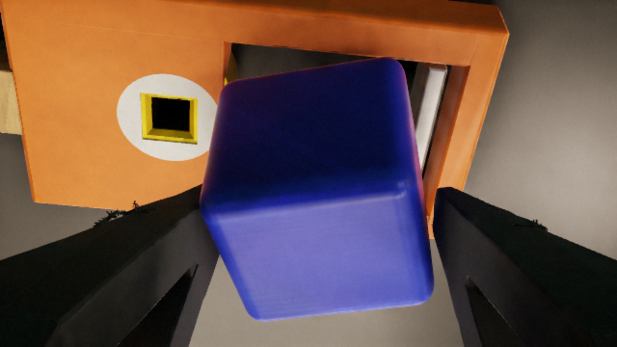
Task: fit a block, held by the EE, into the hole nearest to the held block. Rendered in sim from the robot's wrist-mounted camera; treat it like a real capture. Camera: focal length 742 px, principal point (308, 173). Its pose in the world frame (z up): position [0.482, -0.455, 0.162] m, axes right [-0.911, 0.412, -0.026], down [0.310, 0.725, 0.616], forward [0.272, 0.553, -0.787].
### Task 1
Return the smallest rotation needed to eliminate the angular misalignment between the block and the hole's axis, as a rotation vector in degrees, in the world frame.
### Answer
[5, -2, 0]
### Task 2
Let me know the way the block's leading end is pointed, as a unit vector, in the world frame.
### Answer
[-0.04, -0.09, -1.00]
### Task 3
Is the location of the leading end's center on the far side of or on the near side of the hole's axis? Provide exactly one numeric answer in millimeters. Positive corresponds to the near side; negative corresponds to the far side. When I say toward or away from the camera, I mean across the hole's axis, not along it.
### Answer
+4
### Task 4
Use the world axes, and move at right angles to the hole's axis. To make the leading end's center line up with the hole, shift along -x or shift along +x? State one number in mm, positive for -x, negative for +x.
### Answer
0
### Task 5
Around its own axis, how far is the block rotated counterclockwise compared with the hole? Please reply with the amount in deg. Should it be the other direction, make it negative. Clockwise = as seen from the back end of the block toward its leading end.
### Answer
+18
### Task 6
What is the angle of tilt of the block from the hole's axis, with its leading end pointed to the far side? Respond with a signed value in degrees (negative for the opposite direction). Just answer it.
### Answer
-6
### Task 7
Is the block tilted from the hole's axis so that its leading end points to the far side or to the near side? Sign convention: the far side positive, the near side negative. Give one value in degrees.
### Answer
-6
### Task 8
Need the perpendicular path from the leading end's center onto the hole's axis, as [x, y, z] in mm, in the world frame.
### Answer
[-0.5, 4.8, 0.0]
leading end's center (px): (325, 129)
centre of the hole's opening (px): (335, 135)
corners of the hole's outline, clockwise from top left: (223, 41), (468, 66), (429, 215), (218, 195)
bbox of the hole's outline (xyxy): [218, 41, 468, 215]
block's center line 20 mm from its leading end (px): (324, 189)
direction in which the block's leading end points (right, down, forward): [0.03, -0.69, 0.72]
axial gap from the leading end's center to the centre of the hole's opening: 3 mm
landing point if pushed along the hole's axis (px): (325, 121)
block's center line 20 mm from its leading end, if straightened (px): (324, 182)
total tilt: 6 deg
